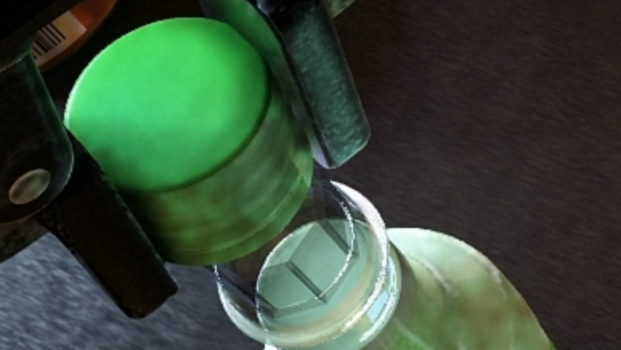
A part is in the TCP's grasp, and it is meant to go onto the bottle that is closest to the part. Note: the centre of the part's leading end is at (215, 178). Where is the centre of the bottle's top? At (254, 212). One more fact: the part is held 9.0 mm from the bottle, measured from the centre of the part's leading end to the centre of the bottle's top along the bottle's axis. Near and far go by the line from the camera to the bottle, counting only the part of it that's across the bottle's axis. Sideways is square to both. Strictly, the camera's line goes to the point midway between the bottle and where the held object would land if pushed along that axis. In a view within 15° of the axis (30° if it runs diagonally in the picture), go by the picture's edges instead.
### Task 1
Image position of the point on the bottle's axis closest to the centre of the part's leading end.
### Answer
(228, 185)
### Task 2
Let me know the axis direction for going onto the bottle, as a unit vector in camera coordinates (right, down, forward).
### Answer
[0.17, 0.38, 0.91]
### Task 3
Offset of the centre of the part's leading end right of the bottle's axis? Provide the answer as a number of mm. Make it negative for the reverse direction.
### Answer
-1
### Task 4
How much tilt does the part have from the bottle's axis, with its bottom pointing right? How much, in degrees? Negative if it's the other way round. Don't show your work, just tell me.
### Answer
-7
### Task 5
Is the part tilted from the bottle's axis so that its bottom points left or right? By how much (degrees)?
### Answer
7° left
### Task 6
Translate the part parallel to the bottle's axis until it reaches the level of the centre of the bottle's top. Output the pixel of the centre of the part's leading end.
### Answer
(242, 206)
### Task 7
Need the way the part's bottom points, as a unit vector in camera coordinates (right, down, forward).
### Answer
[0.11, 0.50, 0.86]
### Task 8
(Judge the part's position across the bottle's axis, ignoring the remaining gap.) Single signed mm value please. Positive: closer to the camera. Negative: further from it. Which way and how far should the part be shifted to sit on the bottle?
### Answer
2
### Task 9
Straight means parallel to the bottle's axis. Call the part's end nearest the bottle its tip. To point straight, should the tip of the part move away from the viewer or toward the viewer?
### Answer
away
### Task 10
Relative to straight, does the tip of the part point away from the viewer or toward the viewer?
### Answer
toward
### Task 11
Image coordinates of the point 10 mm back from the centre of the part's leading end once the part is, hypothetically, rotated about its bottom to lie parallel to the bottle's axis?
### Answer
(182, 145)
